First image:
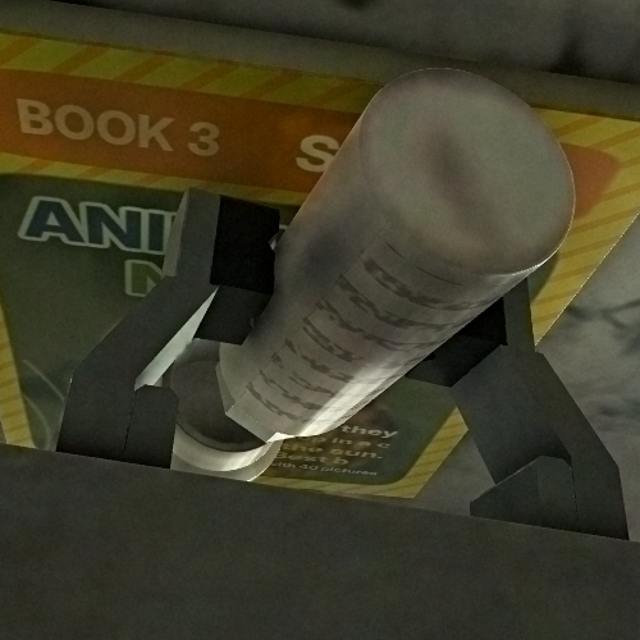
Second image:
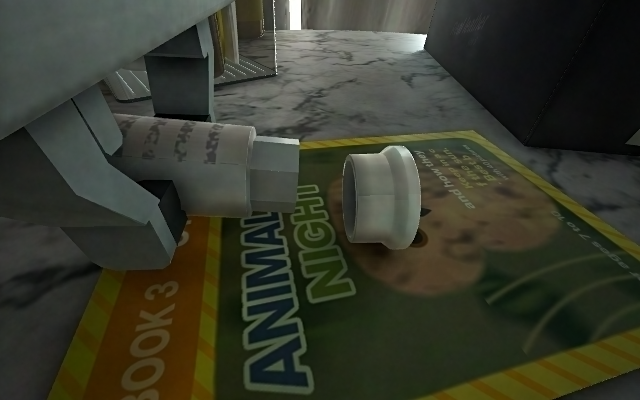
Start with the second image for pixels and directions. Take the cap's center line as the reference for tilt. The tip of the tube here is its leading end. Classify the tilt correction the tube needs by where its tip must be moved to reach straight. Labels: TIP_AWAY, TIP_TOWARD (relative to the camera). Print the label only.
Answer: TIP_TOWARD
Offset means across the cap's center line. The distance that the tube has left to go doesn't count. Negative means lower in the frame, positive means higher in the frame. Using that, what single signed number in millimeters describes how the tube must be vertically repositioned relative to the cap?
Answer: -7.7 mm
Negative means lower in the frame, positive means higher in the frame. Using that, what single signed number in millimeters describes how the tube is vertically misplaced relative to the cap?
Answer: +7.7 mm
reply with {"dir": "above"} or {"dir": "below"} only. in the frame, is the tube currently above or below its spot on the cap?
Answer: {"dir": "above"}
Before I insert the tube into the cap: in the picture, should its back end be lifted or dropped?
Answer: Dropped
